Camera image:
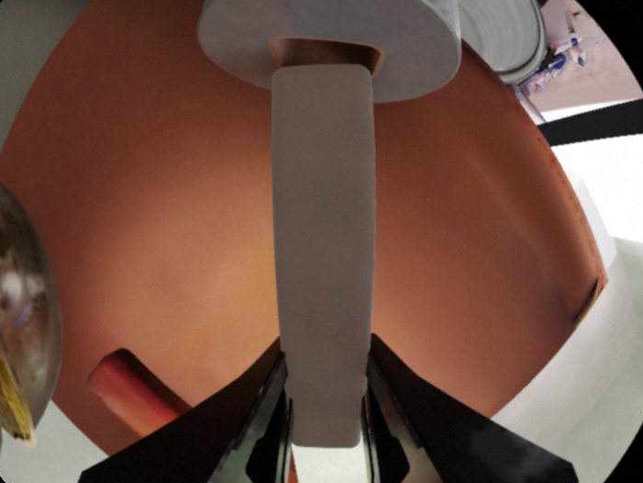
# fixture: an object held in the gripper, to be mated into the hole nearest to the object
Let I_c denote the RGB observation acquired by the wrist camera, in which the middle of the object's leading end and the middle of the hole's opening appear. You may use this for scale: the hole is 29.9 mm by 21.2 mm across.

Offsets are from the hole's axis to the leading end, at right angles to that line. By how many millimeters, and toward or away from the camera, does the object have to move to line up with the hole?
2 mm toward the camera.
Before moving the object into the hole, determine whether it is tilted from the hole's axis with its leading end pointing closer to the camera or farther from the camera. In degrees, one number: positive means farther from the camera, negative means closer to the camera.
-0.6
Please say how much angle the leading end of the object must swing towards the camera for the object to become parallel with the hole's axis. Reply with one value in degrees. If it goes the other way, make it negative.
-0.6
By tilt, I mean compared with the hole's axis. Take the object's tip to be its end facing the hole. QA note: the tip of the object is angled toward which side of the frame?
Left
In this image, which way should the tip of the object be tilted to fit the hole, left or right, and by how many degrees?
Right, 8.3 degrees
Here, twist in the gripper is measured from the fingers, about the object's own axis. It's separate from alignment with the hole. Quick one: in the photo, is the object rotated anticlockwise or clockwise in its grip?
It's rotated anticlockwise in its grip.
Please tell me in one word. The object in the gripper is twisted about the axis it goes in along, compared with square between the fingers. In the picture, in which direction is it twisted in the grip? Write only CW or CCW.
CCW
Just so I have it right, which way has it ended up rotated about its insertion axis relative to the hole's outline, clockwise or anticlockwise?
Anticlockwise
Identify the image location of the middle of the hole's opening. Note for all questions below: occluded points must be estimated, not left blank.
[326, 58]
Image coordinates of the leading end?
[321, 73]
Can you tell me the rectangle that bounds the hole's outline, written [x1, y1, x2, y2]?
[271, 37, 382, 79]
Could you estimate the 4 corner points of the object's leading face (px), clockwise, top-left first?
[273, 64], [367, 60], [362, 83], [284, 86]
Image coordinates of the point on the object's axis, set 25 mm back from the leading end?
[323, 151]
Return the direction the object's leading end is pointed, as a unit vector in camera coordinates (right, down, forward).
[-0.02, -0.99, -0.16]
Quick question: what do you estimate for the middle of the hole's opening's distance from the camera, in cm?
8.8 cm
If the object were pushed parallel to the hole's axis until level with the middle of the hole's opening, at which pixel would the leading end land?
[323, 61]
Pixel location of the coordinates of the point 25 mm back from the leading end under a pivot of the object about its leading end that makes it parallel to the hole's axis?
[311, 151]
